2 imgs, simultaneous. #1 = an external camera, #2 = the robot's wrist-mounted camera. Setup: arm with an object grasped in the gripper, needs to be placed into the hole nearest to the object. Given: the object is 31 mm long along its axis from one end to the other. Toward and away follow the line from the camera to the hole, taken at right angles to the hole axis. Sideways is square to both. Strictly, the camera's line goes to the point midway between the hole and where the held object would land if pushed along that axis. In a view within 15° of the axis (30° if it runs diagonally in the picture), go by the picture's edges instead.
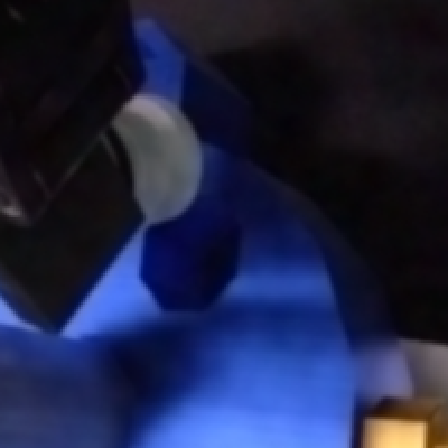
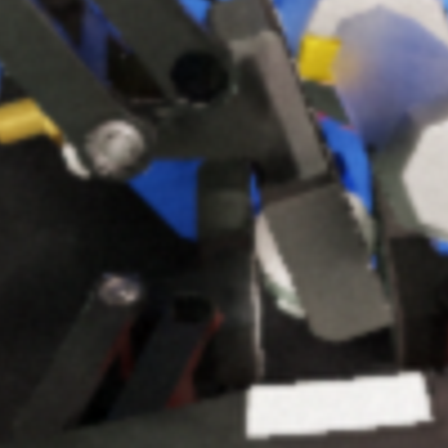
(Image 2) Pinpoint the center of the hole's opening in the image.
(299, 190)
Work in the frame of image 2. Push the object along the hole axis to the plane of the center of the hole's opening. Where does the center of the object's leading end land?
(311, 249)
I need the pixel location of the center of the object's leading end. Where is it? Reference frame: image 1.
(158, 157)
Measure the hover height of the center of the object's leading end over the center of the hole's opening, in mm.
13.0 mm
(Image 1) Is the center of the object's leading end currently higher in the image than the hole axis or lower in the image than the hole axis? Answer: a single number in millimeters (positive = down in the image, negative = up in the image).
-11.3
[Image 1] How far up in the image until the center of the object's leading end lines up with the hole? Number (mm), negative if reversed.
-11.3
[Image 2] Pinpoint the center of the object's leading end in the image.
(315, 269)
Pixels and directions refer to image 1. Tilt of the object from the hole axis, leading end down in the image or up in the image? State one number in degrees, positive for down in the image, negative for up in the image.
-26
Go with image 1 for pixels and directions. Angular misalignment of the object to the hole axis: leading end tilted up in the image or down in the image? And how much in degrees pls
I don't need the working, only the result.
Up, 26°
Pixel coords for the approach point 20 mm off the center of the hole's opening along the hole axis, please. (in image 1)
(109, 221)
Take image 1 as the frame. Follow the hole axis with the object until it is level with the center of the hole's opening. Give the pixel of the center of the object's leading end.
(206, 182)
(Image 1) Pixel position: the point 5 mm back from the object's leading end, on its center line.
(135, 162)
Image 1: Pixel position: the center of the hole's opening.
(188, 253)
